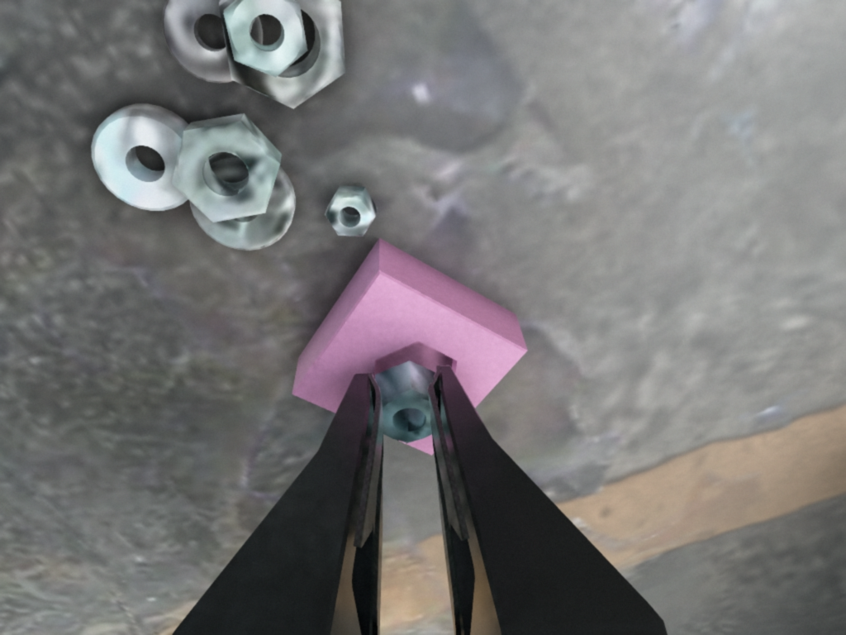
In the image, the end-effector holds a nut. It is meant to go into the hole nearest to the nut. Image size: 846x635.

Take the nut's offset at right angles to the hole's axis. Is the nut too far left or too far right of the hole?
left
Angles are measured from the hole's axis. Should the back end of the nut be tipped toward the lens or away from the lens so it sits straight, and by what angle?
Toward the lens, 5°
